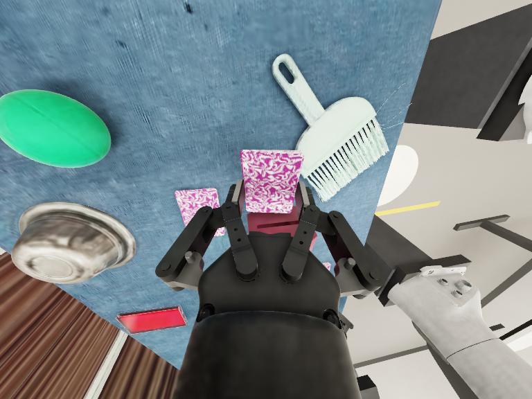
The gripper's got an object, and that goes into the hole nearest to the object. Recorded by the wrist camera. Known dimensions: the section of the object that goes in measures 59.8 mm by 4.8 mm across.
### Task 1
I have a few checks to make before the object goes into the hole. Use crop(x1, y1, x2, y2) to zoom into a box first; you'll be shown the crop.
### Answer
crop(210, 120, 360, 270)
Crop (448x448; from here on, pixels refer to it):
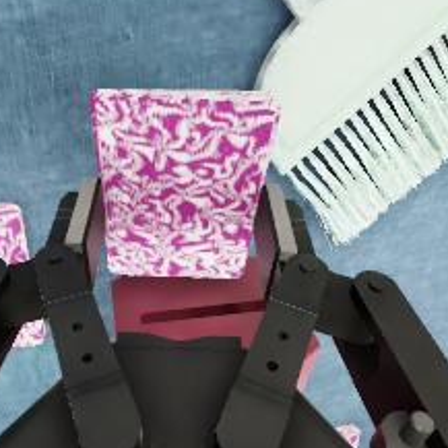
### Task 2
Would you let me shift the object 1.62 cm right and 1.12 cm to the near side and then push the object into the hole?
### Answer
Not yet. Tilt the object's rear end 5.5° to the far side, pivoting on its leading end. Roll it 10.2° counterclockwise, as seen from its rear end. Then make that move, and guide it straight in.
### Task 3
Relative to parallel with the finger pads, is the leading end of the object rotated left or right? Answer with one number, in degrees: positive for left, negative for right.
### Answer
0.0
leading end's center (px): (176, 273)
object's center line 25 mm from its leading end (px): (178, 234)
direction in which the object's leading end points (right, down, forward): [-0.02, 0.68, 0.74]
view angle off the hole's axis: 39.5°
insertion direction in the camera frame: [-0.03, 0.74, 0.67]
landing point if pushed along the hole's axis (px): (175, 288)
